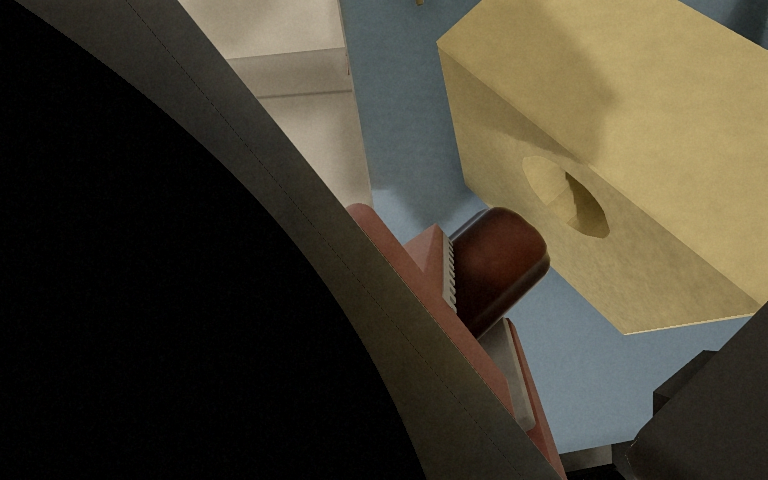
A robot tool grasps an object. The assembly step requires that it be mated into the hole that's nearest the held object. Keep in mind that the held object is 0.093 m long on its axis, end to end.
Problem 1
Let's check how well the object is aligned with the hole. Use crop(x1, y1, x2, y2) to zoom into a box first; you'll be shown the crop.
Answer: crop(420, 120, 670, 370)
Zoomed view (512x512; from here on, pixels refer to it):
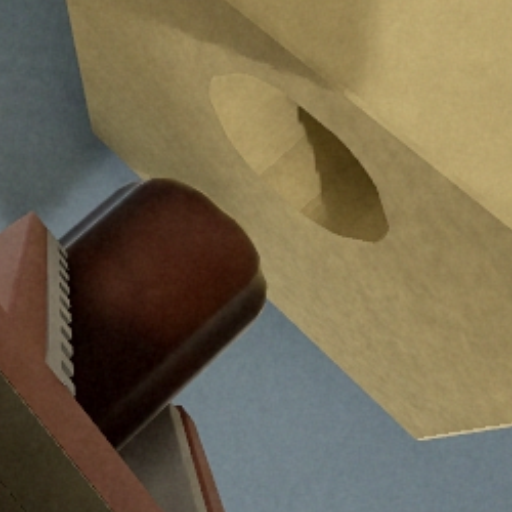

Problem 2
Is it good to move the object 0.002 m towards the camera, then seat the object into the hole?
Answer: No. Swing the object's rear end 11.4° away from the camera, pivoting on its leading end. Then make that move, and guide it straight in.
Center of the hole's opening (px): (292, 158)
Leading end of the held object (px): (209, 231)
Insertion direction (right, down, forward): [0.75, -0.67, -0.02]
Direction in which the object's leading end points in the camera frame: [0.76, -0.63, 0.17]
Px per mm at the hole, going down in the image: 7.3
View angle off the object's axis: 65.6°
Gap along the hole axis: 0.015 m
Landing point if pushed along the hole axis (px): (288, 162)
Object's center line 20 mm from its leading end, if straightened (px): (104, 324)
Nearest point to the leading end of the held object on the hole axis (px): (212, 229)
